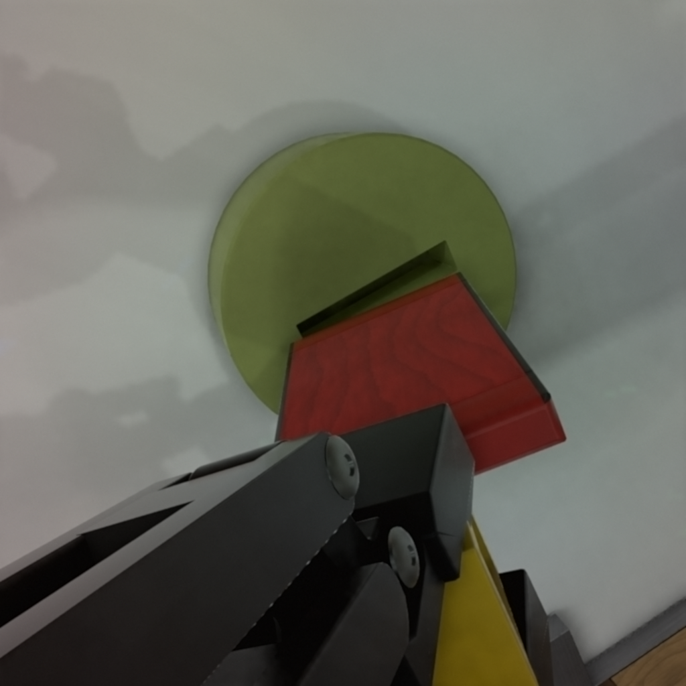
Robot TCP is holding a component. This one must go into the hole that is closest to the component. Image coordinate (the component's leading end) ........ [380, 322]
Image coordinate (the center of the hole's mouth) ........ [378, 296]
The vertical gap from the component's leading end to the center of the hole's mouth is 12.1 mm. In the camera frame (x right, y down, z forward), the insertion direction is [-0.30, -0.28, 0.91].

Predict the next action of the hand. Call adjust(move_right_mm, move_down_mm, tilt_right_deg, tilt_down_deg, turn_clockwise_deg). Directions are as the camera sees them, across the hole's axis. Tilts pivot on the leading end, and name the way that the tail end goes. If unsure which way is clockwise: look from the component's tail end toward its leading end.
adjust(4.1, -2.9, 16, -3, -2)
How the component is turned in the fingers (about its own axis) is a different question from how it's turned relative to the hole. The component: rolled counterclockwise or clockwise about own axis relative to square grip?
clockwise
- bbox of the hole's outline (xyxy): [295, 239, 458, 354]
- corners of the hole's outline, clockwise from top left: [295, 325], [445, 239], [458, 269], [311, 354]
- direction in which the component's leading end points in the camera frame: [-0.02, -0.34, 0.94]
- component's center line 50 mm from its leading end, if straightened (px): [487, 401]
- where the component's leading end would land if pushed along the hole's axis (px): [363, 309]
